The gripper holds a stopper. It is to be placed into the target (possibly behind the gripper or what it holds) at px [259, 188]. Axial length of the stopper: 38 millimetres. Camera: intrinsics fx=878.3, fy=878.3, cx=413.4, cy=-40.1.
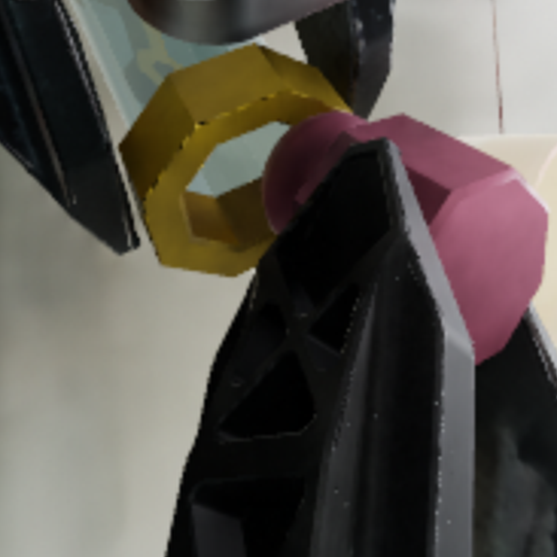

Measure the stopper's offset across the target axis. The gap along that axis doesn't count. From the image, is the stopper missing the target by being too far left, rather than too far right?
No
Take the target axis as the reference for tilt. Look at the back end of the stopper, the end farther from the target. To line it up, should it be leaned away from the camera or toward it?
Away
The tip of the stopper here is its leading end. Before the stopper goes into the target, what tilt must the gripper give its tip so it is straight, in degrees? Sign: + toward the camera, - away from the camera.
+8.5°
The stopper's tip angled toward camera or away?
away
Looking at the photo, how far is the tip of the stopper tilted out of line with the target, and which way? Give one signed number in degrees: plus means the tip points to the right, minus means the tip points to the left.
-15.4°
